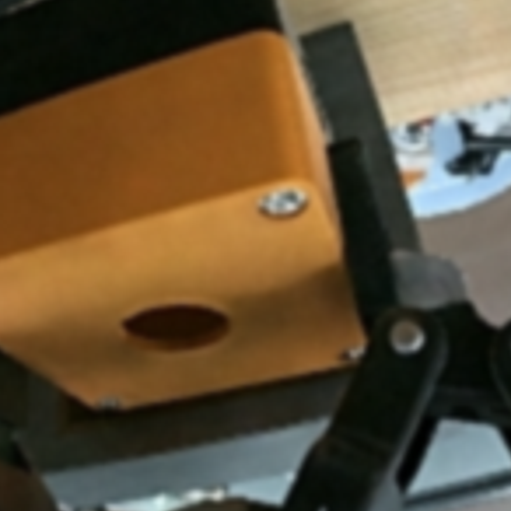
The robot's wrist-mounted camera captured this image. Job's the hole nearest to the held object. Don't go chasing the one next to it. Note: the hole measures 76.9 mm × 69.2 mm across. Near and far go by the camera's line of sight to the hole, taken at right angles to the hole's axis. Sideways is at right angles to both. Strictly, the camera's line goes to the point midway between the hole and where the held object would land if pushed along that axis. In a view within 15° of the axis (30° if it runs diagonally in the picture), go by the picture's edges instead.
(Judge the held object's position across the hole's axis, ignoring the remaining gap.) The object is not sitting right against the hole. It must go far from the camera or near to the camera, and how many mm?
Far from the camera, by 7.8 mm.
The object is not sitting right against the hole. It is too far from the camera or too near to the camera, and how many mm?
Too near to the camera, by 7.8 mm.
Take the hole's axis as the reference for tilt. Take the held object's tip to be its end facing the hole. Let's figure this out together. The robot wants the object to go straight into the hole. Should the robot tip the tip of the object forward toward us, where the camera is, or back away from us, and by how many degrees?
Forward toward us, 5 degrees.
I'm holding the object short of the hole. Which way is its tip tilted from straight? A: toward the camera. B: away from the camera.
B
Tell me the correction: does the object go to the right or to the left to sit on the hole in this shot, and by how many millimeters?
To the left, 7.7 millimeters
